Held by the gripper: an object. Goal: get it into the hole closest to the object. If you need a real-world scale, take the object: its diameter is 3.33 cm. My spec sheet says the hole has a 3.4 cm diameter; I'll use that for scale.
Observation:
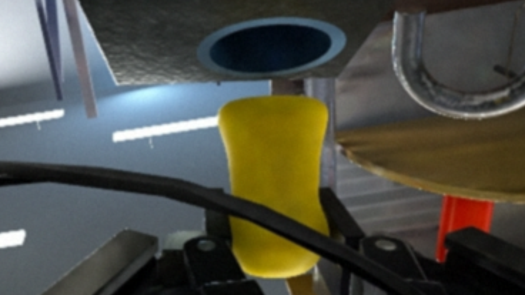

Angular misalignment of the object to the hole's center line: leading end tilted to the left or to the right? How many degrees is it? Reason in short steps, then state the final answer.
Leading end at (270, 105)
50 mm back along its center line: (275, 269)
If it were straight, that would be at (280, 271)
The difference has a component of 5.8 px to the left
At about 3.47 px/mm, that's 5.8 / 3.47 = 1.7 mm
Its back end leans asin(1.7 / 50) = 2° that way, so its leading end points to the right
Answer: right, 2°
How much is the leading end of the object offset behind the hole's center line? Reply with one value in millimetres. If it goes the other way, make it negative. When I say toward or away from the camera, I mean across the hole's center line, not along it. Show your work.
Leading end at (270, 105), hole at (268, 51)
Gap along the axis ≈ 11.4 mm
Pushed straight in, it lands at (268, 71)
Its miss has a component of 20.3 px away from the viewer
Scale that way ≈ 1.24 px/mm
Offset = 20.3 / 1.24 = 16.4 mm
Answer: +16.4
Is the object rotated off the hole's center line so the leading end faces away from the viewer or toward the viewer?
toward
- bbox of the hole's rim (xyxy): [209, 24, 331, 72]
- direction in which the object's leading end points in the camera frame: [0.00, -0.99, 0.12]
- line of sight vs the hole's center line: 67°
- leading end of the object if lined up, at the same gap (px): (271, 88)
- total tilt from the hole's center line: 6°
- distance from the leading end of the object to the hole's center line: 16.3 mm
